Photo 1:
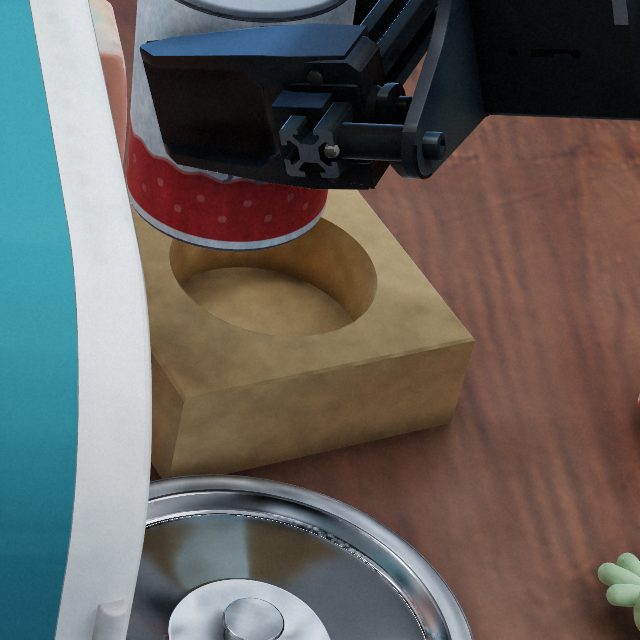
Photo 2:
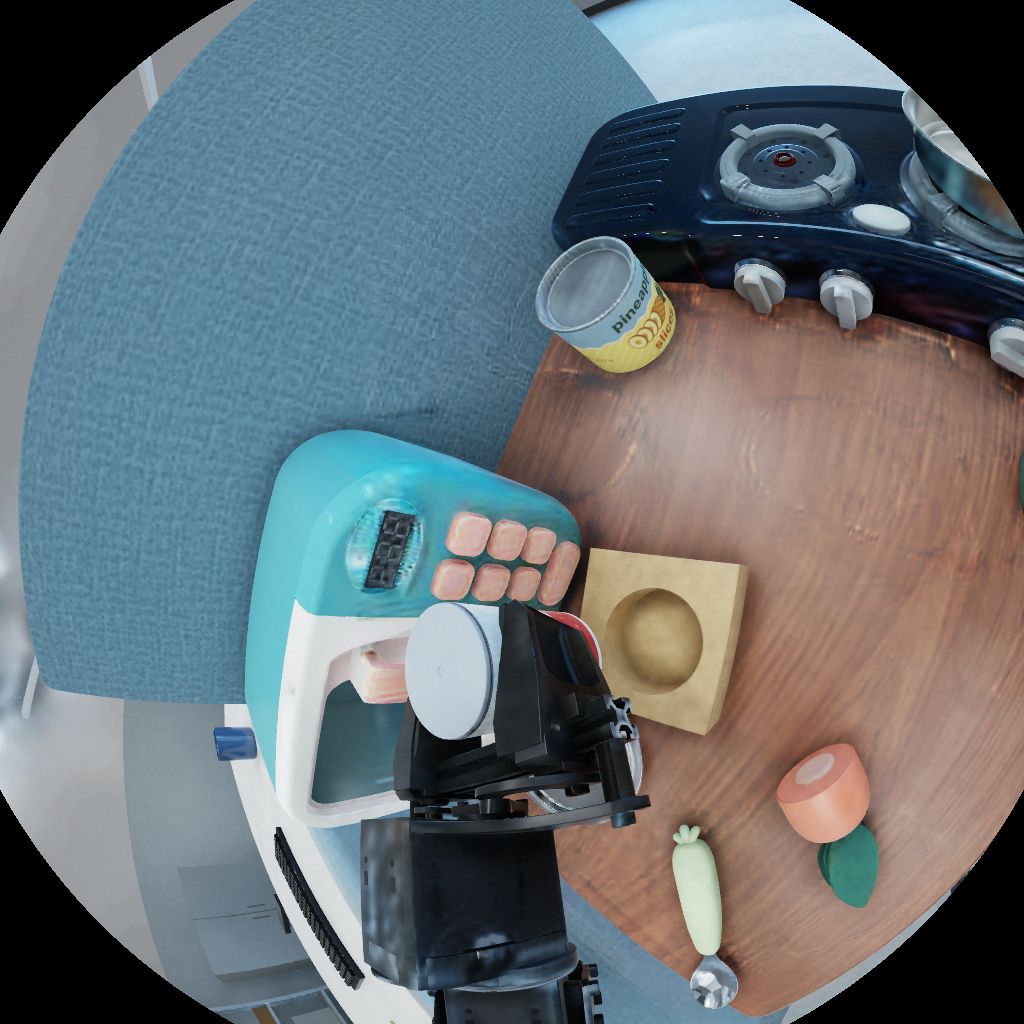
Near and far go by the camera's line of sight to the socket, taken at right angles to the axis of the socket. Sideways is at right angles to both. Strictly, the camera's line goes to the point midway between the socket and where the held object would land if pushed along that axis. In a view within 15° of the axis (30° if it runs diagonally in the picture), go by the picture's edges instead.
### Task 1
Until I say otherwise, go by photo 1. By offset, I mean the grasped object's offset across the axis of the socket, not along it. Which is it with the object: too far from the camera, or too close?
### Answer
Too close to the camera, 23.1 mm.

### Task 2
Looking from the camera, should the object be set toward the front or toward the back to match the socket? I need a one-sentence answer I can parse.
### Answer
It should be set toward the back.

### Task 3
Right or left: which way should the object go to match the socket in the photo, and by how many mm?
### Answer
Right, 14.0 mm

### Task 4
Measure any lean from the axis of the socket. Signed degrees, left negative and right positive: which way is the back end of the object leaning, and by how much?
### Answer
-4°

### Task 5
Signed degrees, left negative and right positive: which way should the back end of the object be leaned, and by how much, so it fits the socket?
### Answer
+4°
